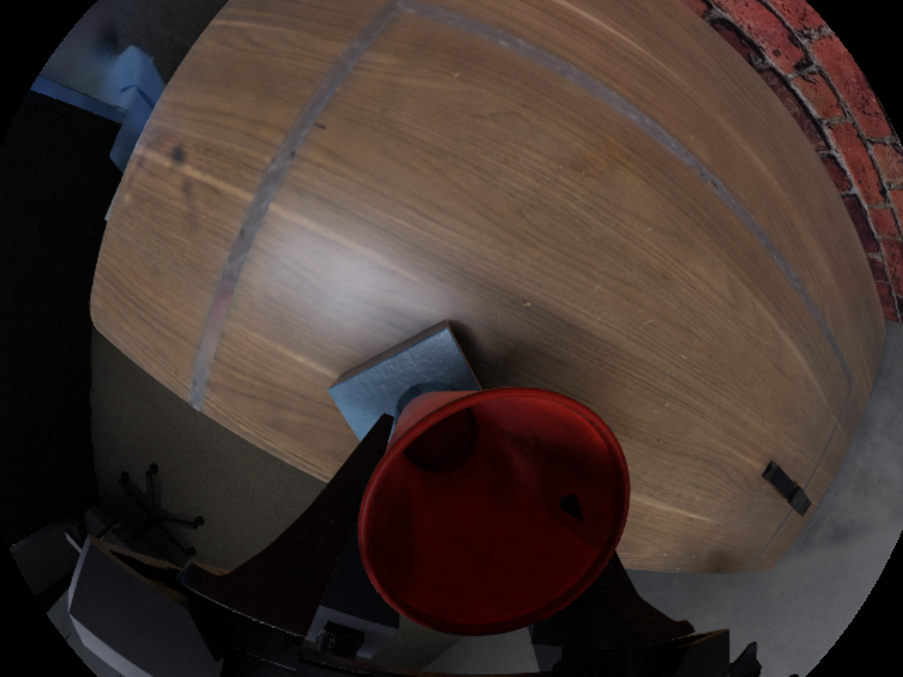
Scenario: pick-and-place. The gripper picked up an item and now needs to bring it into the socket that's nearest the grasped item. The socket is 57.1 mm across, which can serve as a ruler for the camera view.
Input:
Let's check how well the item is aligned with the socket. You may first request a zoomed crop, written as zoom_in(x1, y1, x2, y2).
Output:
zoom_in(210, 177, 710, 677)
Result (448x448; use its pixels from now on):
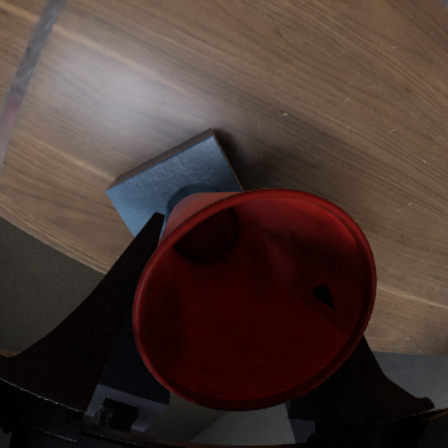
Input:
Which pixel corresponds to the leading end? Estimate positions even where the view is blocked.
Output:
(203, 227)
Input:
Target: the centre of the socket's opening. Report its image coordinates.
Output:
(199, 215)
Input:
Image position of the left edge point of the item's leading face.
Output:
(167, 229)
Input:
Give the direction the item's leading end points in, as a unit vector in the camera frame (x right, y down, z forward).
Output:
[-0.17, 0.07, 0.98]
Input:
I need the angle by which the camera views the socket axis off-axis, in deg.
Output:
24°
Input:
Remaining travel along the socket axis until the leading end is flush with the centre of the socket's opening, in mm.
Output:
Unclear at this size: about 28 to 55 mm. A closer look would help.
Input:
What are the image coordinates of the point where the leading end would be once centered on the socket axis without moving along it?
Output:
(199, 237)
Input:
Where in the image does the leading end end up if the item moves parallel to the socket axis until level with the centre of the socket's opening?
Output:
(202, 207)
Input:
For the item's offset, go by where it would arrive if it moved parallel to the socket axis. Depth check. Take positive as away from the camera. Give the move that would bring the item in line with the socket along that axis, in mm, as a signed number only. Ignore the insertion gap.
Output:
+8
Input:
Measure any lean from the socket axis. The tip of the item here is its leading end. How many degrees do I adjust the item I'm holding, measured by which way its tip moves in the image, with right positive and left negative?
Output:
7°
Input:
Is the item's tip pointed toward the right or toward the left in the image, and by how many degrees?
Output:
Toward the left, 7°
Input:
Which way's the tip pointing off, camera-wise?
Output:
Away from the camera.
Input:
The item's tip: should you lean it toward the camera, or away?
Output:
toward
